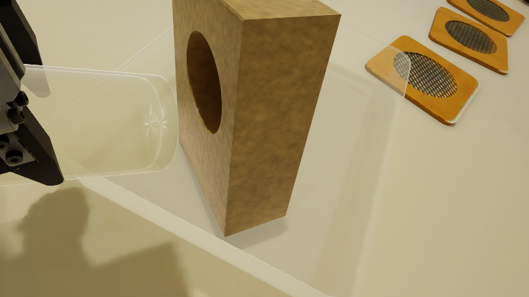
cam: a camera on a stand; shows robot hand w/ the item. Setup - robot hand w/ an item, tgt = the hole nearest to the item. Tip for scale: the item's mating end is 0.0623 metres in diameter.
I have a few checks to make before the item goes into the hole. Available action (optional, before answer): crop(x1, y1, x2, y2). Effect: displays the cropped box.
crop(0, 0, 260, 260)
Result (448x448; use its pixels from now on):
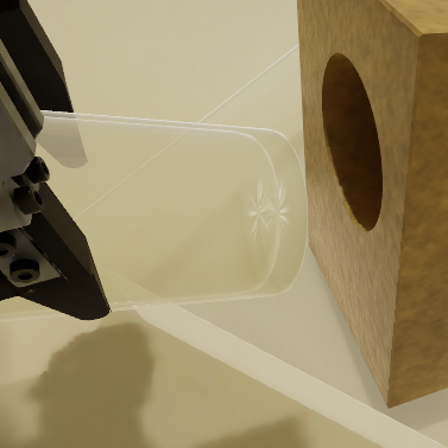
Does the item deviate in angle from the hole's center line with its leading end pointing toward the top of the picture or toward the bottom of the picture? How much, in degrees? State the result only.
10.2° down
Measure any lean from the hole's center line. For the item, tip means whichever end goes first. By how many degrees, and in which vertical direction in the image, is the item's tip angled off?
10.2° down
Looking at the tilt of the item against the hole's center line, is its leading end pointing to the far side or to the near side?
far side
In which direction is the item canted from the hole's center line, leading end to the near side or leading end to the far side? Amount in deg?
10.2° to the far side
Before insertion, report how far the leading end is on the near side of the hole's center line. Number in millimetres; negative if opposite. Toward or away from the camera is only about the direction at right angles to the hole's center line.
-11.4
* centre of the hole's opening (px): x=349, y=145
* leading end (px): x=280, y=213
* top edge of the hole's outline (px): x=332, y=55
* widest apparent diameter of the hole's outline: 181 px
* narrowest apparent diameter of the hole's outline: 53 px
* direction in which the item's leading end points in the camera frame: [0.80, -0.05, 0.60]
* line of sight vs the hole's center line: 73.0°
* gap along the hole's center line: 28.2 mm
